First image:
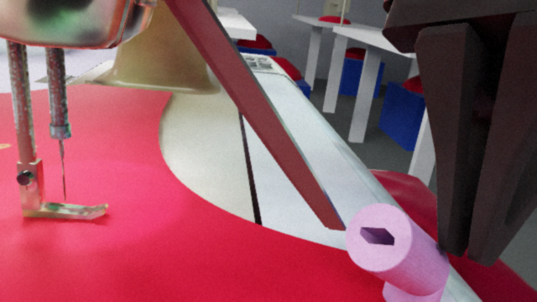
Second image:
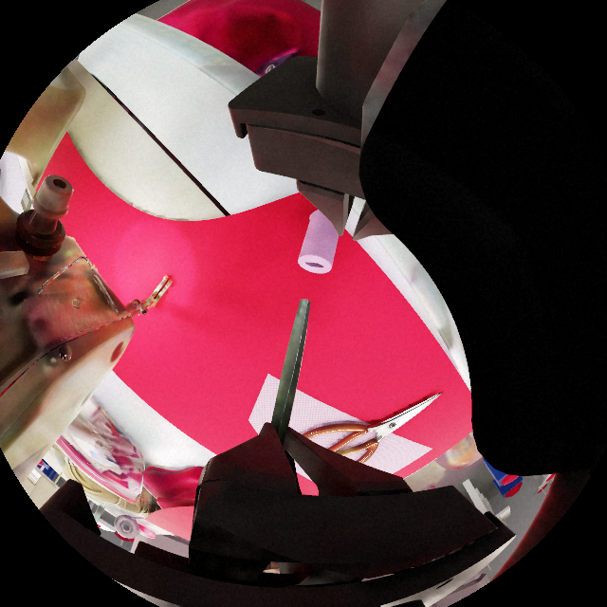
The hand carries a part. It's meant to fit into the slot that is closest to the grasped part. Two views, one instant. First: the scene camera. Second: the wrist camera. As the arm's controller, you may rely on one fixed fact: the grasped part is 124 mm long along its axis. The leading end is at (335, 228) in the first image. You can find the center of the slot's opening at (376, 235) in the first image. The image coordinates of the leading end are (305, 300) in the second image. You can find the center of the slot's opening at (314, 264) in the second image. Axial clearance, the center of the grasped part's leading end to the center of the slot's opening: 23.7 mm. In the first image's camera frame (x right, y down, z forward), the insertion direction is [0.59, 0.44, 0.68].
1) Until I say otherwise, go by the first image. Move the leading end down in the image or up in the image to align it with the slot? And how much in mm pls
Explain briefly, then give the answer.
Leading end at (335, 228), slot at (376, 235)
Gap along the axis ≈ 23.7 mm
Pushed straight in, it lands at (371, 250)
Its miss has a component of 12.8 px down in the image
Scale that way ≈ 3.0 px/mm
Offset = 12.8 / 3.0 = 4.3 mm
So: 4.3 mm up
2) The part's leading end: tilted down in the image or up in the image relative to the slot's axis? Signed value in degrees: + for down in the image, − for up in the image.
10
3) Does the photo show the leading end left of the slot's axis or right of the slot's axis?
Left
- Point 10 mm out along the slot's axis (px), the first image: (363, 226)
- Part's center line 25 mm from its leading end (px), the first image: (302, 177)
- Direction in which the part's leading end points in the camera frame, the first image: [0.44, 0.62, 0.65]
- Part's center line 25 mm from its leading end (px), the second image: (298, 334)
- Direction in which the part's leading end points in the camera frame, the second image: [0.17, -0.82, 0.54]
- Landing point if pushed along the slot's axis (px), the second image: (314, 268)
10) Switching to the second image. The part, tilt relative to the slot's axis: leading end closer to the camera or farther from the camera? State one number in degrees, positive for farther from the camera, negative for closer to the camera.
14
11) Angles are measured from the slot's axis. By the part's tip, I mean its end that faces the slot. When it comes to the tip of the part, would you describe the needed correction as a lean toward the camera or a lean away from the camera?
Toward
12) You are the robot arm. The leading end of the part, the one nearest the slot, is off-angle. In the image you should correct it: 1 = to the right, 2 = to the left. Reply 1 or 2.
1
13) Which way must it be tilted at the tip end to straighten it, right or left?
right
